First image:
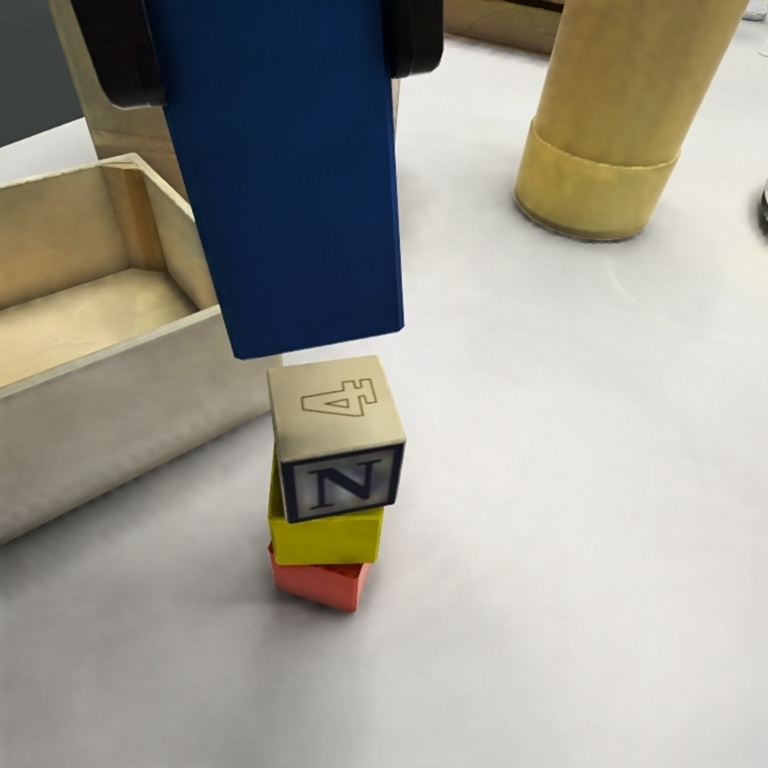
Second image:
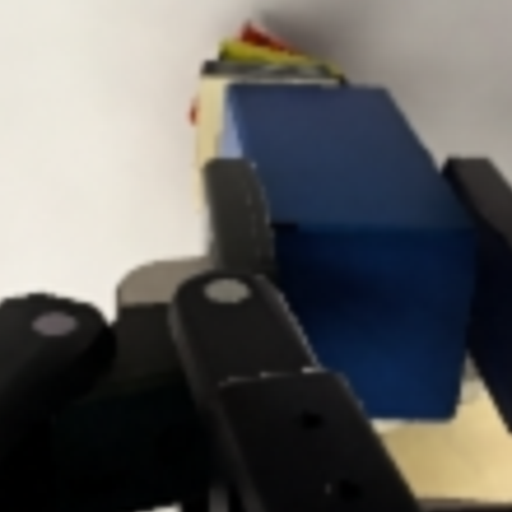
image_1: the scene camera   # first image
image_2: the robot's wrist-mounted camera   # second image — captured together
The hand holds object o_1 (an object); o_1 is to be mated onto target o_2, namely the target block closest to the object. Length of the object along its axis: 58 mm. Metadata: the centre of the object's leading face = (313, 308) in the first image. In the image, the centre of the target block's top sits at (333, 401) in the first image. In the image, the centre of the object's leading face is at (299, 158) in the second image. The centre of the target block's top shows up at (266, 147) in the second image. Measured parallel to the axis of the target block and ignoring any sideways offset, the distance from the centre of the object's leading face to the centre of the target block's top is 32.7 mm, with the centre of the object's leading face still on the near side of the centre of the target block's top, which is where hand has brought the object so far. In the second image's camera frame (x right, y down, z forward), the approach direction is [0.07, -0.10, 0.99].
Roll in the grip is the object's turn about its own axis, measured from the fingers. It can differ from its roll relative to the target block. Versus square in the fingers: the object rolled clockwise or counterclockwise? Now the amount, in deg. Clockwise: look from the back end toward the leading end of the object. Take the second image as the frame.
3° clockwise
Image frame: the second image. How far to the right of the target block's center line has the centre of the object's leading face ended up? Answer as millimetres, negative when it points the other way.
5
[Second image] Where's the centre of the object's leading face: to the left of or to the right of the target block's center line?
Right
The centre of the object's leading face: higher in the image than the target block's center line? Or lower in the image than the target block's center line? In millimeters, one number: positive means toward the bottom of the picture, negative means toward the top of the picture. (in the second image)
-4
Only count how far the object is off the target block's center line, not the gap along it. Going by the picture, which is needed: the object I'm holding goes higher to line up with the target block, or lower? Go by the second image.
lower
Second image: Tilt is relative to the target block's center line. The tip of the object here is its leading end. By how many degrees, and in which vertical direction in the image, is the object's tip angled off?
11° up
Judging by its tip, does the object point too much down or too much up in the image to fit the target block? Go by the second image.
up
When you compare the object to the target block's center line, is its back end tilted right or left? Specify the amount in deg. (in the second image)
5° right
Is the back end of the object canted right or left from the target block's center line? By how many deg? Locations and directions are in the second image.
5° right
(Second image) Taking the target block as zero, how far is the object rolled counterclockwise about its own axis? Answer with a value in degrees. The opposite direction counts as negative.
-1
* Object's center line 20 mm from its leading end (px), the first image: (295, 203)
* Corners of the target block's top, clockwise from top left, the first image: (264, 365), (378, 351), (409, 441), (277, 462)
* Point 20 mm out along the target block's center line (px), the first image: (333, 340)
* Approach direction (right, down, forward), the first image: [-0.07, 0.68, 0.73]
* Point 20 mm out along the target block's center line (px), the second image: (270, 166)
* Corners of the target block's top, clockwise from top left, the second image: (198, 72), (342, 79), (334, 221), (192, 213)
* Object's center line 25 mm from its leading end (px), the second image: (322, 219)
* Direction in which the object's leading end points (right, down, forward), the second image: [-0.01, -0.29, 0.96]
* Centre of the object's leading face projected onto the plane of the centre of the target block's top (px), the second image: (289, 128)
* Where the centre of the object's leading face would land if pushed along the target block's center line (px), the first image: (317, 417)
